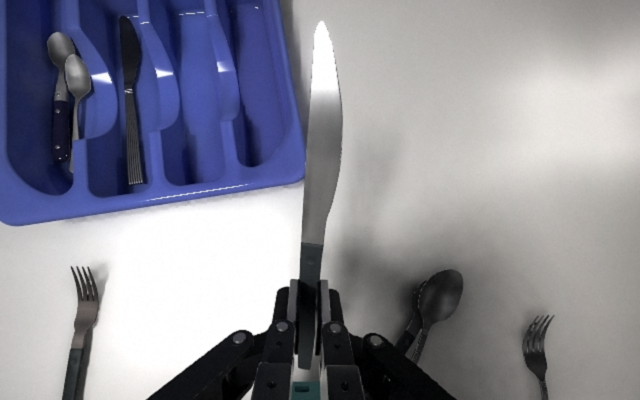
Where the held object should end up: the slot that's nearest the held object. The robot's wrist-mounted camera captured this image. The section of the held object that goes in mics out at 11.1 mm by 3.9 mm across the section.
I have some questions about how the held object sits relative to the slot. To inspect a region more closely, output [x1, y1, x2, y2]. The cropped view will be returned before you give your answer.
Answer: [250, 300, 350, 400]
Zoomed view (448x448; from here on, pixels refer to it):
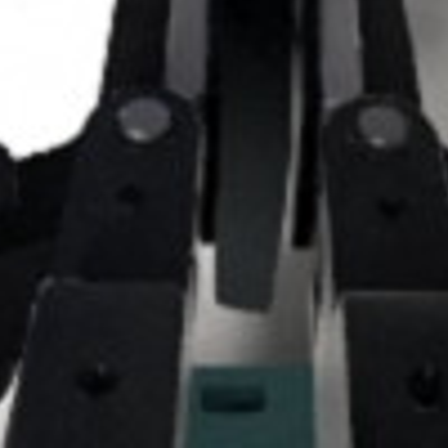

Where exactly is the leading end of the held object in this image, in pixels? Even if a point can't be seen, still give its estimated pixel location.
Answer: (242, 304)

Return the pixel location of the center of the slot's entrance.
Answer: (233, 400)

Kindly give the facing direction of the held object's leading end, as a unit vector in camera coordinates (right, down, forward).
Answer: [-0.07, 0.91, 0.40]

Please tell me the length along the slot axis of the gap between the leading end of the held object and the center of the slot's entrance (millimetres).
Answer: 30 mm

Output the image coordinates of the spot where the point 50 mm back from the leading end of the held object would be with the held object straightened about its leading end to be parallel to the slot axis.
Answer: (255, 101)

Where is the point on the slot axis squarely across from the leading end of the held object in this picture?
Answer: (239, 300)

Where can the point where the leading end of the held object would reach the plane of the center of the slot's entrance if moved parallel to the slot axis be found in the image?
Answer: (237, 404)

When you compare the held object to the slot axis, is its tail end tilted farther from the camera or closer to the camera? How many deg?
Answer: farther, 2 degrees

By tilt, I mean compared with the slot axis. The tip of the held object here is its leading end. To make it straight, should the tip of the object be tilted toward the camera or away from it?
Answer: The tip should be tilted 2° away from the camera.

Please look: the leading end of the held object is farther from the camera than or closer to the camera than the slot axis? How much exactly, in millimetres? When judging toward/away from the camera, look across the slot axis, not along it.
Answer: closer, 1 mm

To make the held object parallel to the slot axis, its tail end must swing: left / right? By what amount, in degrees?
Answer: 0 degrees

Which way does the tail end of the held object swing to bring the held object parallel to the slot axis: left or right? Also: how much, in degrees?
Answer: 0 degrees
